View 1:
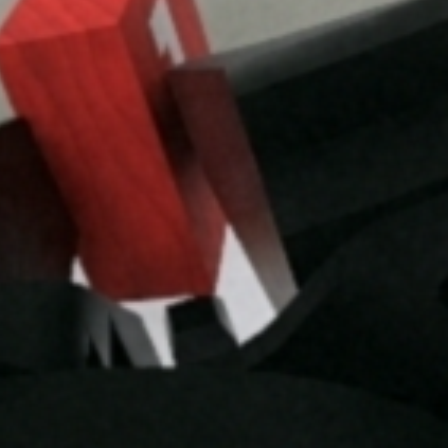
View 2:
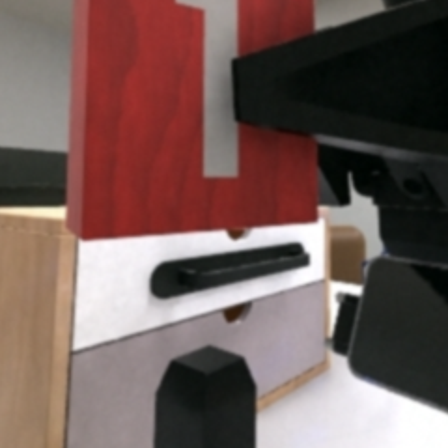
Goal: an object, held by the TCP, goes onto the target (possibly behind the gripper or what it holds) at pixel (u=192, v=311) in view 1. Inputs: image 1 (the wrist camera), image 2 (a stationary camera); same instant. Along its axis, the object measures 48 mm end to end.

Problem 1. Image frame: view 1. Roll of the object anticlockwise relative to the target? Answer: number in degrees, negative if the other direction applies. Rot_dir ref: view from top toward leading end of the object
-13.4
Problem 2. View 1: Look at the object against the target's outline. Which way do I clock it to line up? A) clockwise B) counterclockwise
B
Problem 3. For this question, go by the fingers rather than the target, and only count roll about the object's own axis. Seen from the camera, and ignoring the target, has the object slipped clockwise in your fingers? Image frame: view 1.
Yes
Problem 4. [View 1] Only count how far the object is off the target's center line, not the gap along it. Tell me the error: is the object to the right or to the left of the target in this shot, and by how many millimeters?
To the right, 2.9 millimeters
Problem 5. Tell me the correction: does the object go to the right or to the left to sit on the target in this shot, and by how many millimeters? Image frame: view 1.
To the left, 2.9 millimeters
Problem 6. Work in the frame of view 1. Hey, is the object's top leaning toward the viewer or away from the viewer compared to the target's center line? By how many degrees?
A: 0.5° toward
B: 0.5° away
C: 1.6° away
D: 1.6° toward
C
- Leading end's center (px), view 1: (175, 220)
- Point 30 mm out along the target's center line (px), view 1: (145, 189)
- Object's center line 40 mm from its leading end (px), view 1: (101, 18)
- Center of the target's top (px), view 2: (206, 357)
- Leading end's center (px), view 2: (197, 226)
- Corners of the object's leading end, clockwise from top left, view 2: (65, 229), (265, 216), (319, 223), (81, 241)
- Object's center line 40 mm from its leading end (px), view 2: (199, 8)
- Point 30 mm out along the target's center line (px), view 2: (210, 178)
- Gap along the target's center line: 21.6 mm
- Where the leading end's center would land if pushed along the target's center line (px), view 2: (194, 353)
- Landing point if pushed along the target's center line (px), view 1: (207, 306)
